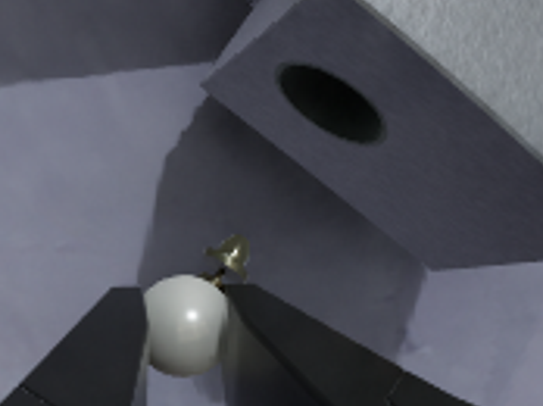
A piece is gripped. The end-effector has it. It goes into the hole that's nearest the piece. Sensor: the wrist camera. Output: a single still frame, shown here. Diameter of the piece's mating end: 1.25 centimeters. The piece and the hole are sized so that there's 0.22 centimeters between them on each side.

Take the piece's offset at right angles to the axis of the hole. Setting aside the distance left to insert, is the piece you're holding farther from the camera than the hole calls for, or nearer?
Nearer
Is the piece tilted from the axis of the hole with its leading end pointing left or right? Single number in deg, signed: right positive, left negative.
0
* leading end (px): (244,237)
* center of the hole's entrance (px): (330,105)
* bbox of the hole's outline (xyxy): [279, 65, 382, 142]
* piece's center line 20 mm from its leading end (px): (156,365)
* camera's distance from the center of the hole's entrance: 12.3 cm
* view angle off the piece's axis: 75°
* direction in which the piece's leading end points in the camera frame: [0.58, -0.77, 0.26]
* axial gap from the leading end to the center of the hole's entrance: 23.8 mm
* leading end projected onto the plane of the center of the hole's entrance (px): (334,97)
